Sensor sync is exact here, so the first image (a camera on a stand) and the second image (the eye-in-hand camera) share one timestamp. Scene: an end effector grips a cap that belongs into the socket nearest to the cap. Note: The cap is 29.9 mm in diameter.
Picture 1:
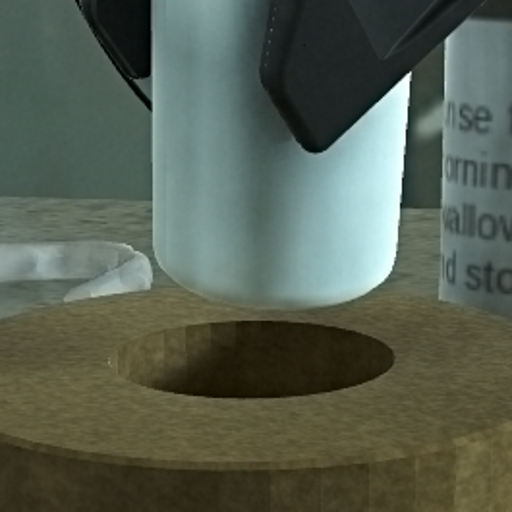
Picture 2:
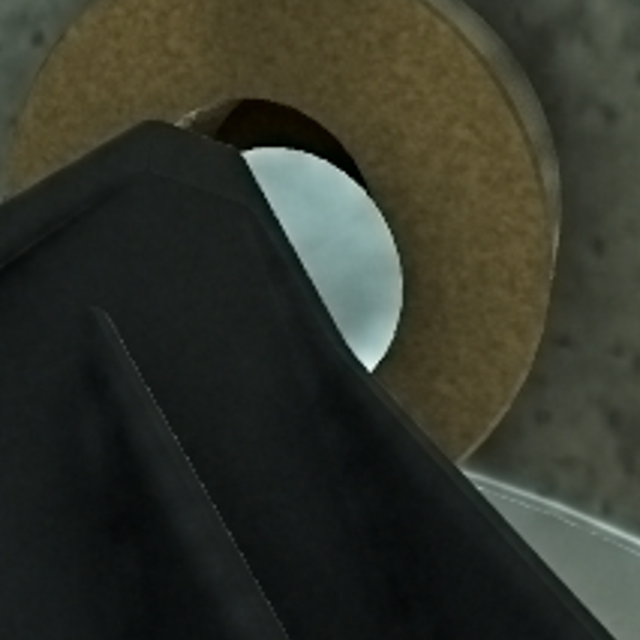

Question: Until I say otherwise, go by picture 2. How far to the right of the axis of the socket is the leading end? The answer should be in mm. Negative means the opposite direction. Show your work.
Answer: Leading end at (293, 264), socket at (250, 225)
Gap along the axis ≈ 9.3 mm
Pushed straight in, it lands at (312, 246)
Its miss has a component of 62.8 px to the right
Scale that way ≈ 7.2 px/mm
Offset = 62.8 / 7.2 = 8.7 mm
Answer: 8.7
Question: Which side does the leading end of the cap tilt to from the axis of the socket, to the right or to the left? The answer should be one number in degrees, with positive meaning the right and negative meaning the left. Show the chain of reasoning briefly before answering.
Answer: Leading end at (293, 264)
10 mm back along its center line: (255, 289)
If it were straight, that would be at (269, 285)
The difference has a component of 15.0 px to the left
At about 8.33 px/mm, that's 15.0 / 8.33 = 1.8 mm
Its tail end leans asin(1.8 / 10) = 10° that way, so its leading end points to the right
Answer: 10
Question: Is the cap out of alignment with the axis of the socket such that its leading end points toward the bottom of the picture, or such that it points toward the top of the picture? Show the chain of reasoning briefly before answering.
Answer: Leading end at (293, 264)
10 mm back along its center line: (255, 289)
If it were straight, that would be at (269, 285)
The difference has a component of 5.4 px toward the bottom of the picture
At about 8.8 px/mm, that's 5.4 / 8.8 = 0.6 mm
Its tail end leans asin(0.6 / 10) = 3° that way, so its leading end points toward the top of the picture
Answer: up
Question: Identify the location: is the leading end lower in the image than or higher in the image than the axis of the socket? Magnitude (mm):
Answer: lower, 2.0 mm
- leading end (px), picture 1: (274, 265)
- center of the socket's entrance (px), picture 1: (253, 356)
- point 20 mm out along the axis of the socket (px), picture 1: (250, 191)
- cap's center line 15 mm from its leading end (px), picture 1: (278, 149)
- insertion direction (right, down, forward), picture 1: [-0.01, 0.94, 0.35]
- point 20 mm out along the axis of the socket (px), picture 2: (196, 262)
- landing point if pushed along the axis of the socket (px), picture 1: (275, 337)
